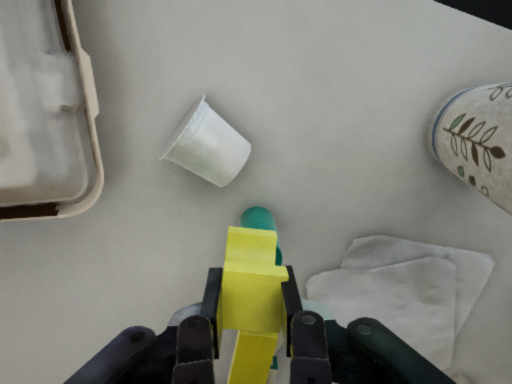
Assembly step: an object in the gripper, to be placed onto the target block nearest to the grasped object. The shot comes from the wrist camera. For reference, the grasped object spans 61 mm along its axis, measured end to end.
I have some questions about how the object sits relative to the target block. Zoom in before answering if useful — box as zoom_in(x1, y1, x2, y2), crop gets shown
zoom_in(180, 190, 330, 340)
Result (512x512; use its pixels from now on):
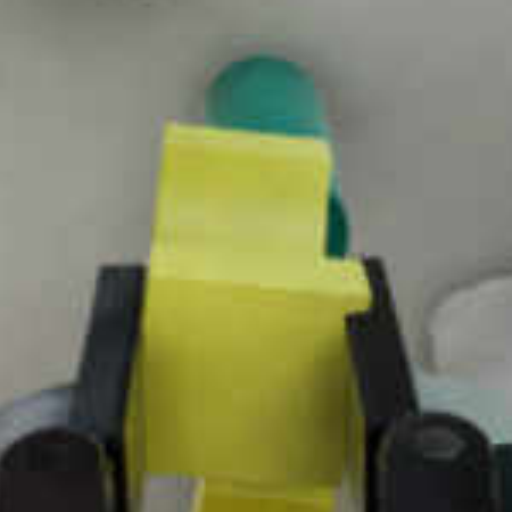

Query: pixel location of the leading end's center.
(237, 206)

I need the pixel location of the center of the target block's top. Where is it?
(273, 239)

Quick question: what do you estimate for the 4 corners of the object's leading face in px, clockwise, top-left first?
(165, 122), (327, 139), (306, 288), (148, 273)

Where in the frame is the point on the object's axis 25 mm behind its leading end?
(240, 266)

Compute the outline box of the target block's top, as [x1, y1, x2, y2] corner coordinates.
[198, 171, 349, 305]

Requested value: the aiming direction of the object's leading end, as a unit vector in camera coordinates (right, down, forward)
[-0.04, -0.22, 0.97]

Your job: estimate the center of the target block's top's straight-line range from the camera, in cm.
22.4 cm

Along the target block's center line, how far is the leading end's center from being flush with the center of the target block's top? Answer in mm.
2.0 mm

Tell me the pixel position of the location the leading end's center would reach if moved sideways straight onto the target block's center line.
(274, 245)

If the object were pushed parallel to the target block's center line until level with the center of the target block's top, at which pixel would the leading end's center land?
(237, 201)

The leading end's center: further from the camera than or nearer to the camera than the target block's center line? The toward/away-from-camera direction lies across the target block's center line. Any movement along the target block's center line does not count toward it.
nearer

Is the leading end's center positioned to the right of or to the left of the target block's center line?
left

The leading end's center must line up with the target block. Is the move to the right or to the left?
right

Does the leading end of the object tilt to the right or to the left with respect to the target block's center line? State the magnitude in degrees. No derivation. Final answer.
1.0° left

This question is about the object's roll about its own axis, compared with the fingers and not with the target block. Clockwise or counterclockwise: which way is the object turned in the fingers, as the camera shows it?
clockwise

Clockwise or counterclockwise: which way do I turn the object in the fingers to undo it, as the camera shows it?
counterclockwise

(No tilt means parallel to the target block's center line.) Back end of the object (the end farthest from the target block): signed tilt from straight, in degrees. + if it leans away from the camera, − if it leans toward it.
-5.4°
